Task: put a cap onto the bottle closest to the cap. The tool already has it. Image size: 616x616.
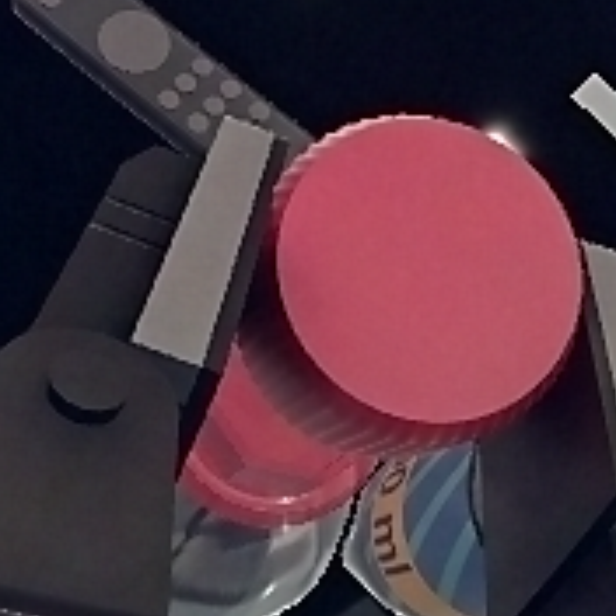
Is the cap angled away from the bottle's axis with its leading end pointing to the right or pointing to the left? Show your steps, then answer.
Leading end at (385,307)
10 mm back along its center line: (414,282)
If it were straight, that would be at (420,273)
The difference has a component of 6.3 px to the left
At about 10.49 px/mm, that's 6.3 / 10.49 = 0.6 mm
Its rear end leans asin(0.6 / 10) = 3° that way, so its leading end points to the right
=> right
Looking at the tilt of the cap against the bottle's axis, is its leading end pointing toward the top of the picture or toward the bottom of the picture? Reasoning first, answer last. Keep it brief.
Leading end at (385,307)
10 mm back along its center line: (414,282)
If it were straight, that would be at (420,273)
The difference has a component of 9.3 px toward the bottom of the picture
At about 10.38 px/mm, that's 9.3 / 10.38 = 0.9 mm
Its rear end leans asin(0.9 / 10) = 5° that way, so its leading end points toward the top of the picture
=> up
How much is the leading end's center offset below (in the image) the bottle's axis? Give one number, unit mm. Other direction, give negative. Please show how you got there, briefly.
Leading end at (385,307), bottle at (302,381)
Gap along the axis ≈ 26.3 mm
Pushed straight on, it lands at (314,374)
Its miss has a component of 7.6 px toward the top of the picture
Scale that way ≈ 7.94 px/mm
Offset = 7.6 / 7.94 = 1.0 mm
=> -1.0
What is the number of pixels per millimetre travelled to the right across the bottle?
8.2
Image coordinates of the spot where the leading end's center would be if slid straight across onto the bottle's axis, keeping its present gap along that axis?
(371,316)
